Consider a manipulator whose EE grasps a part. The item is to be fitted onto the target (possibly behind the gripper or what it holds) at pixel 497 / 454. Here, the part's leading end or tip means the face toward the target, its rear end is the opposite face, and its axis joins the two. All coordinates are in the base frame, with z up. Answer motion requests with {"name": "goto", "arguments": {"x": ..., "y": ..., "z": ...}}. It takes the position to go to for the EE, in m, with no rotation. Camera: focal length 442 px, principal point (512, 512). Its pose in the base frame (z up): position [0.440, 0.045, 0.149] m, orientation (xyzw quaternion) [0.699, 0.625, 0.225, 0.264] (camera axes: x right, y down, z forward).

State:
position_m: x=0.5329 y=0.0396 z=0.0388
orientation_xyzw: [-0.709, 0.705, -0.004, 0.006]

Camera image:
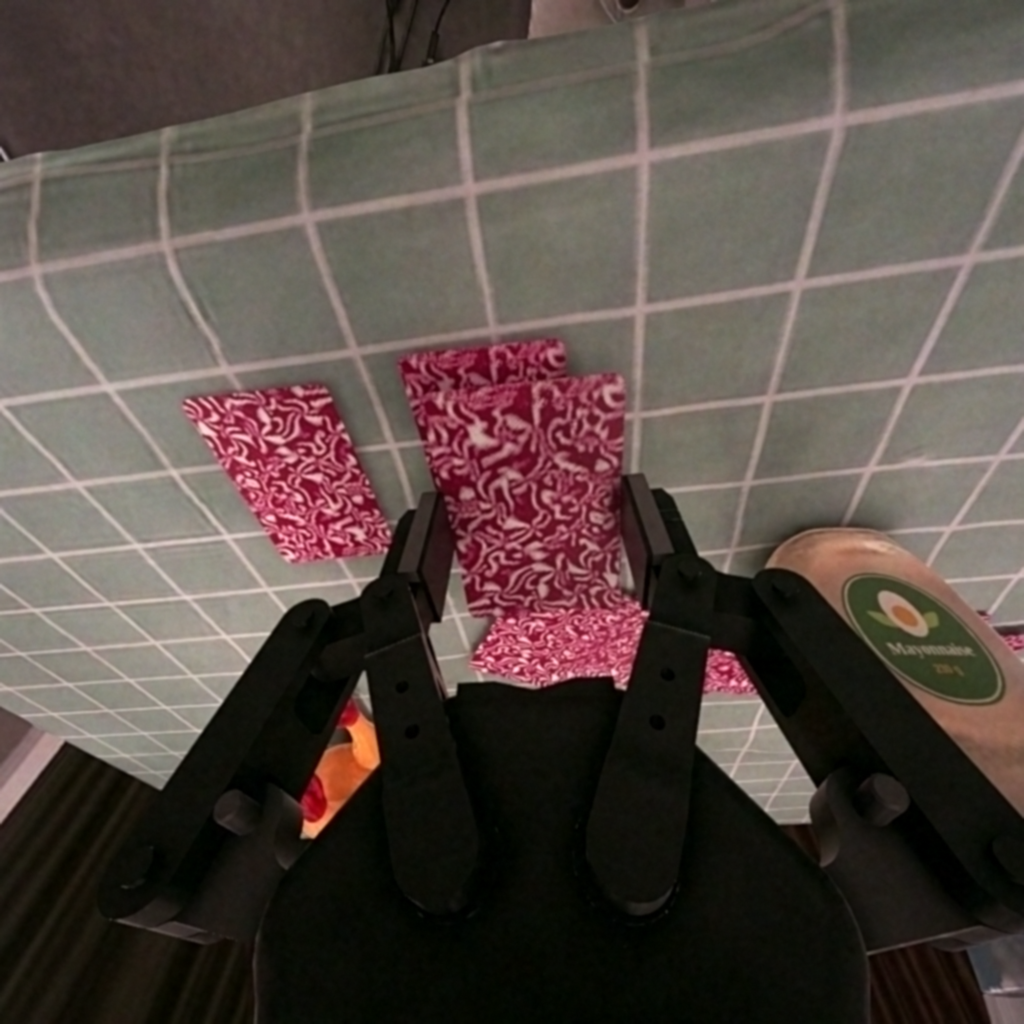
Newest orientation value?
[-0.709, 0.705, -0.004, 0.006]

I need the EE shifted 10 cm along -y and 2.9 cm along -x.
{"name": "goto", "arguments": {"x": 0.5039, "y": -0.0604, "z": 0.0388}}
